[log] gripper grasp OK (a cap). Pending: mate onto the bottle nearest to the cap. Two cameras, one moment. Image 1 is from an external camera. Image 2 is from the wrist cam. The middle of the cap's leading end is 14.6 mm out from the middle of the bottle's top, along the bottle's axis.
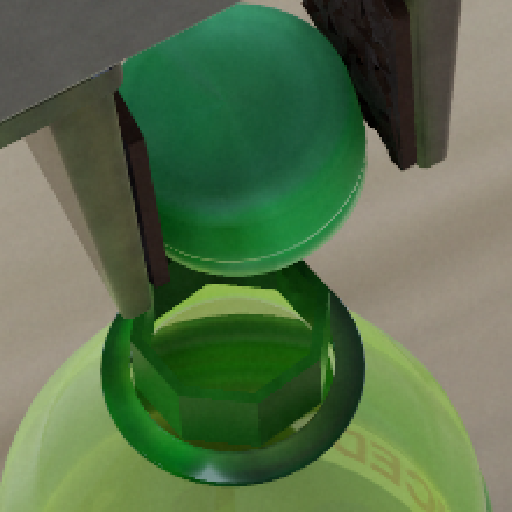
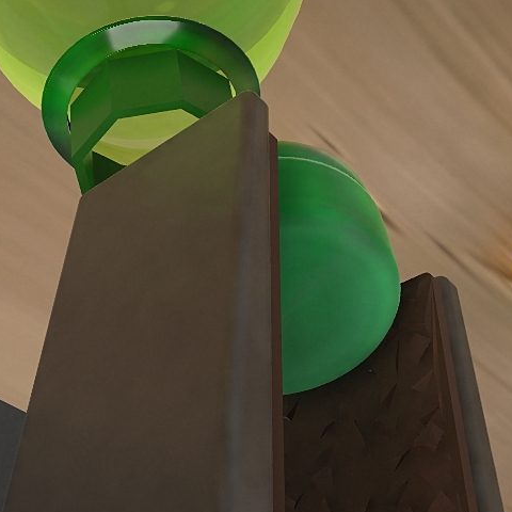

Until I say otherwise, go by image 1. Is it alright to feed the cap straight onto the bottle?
Not yet. Swing the cap's rear end 7° right, pivoting on its leading end. Shift the cap 2.7 mm left and 11.5 mm closer to the camera. Then push it straight on.
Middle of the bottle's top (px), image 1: x=230, y=314
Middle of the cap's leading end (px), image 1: x=245, y=169
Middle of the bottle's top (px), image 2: x=161, y=170
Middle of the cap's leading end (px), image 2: x=262, y=234
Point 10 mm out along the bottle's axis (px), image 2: x=167, y=221
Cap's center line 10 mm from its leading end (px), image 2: x=274, y=286
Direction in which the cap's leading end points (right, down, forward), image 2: [-0.12, -0.58, 0.80]
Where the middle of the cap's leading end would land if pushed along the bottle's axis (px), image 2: x=246, y=160
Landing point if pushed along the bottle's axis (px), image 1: x=248, y=229
